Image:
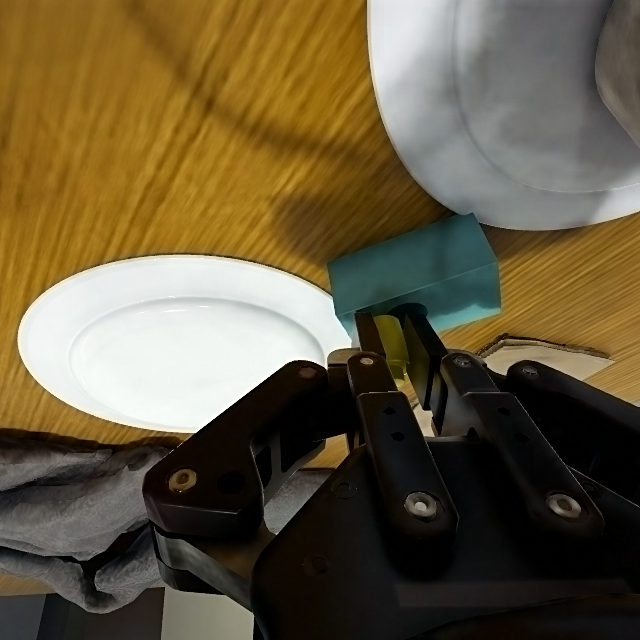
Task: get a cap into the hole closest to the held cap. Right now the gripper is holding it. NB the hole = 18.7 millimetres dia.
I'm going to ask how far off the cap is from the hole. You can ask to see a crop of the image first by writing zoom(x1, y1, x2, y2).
zoom(290, 280, 450, 440)
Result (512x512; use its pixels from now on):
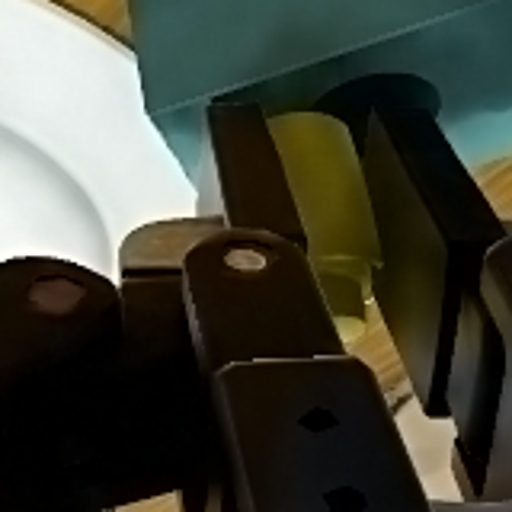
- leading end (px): x=291, y=142
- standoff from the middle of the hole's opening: 2.8 mm
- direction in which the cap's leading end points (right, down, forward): [-0.08, -0.84, 0.53]
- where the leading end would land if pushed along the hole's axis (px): x=287, y=125
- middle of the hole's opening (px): x=371, y=117
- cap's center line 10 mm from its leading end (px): x=304, y=209
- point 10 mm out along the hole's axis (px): x=389, y=178
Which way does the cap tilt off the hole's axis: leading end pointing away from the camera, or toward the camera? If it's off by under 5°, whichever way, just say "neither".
neither
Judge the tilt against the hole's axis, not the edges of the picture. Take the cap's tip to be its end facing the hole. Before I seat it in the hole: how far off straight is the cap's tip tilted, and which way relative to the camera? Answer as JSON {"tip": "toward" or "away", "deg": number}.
{"tip": "toward", "deg": 4}
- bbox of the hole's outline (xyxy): [301, 72, 440, 158]
